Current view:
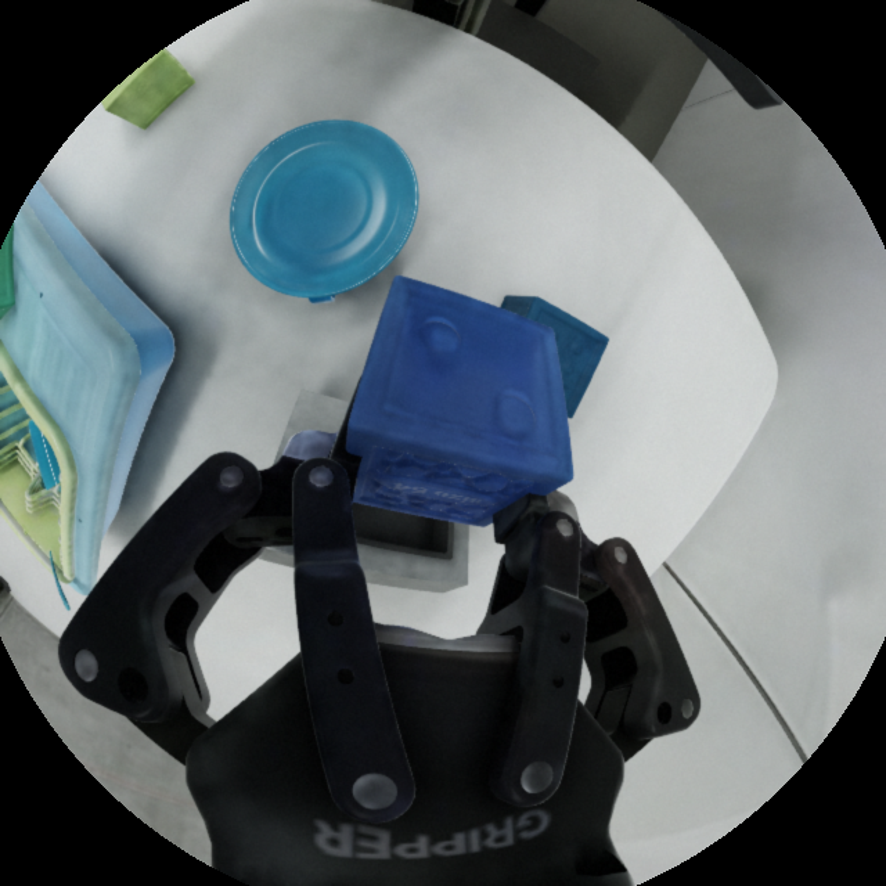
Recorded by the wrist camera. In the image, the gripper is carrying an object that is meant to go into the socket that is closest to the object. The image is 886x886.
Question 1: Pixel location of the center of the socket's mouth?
(397,489)
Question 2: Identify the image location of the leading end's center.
(424,448)
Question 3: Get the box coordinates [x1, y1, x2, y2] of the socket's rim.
[331, 429, 451, 553]
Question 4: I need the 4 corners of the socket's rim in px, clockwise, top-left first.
(353,429), (451,455), (447,553), (331,532)
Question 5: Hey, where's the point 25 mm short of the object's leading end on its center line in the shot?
(444,416)
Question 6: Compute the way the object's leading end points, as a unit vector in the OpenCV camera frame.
[-0.31, 0.43, 0.85]
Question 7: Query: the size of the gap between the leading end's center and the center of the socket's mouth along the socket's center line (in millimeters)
40 mm
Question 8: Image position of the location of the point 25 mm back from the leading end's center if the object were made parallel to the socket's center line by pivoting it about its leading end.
(450,410)
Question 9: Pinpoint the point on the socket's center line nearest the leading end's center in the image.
(427,448)
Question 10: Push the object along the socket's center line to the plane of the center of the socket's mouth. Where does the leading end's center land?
(395,490)
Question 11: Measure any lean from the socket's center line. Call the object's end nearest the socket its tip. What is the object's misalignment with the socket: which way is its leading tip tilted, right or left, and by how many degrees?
Right, 5 degrees
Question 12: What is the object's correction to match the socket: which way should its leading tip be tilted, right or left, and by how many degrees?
Left, 5 degrees
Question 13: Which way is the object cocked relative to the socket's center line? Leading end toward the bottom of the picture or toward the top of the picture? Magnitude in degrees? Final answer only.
up, 6 degrees
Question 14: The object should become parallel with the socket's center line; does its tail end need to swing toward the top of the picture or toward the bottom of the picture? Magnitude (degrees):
up, 6 degrees
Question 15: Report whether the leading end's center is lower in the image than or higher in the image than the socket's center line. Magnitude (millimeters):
0 mm
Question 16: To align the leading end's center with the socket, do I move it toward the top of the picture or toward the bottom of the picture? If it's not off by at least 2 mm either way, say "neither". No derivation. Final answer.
neither
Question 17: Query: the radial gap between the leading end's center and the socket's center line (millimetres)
1 mm
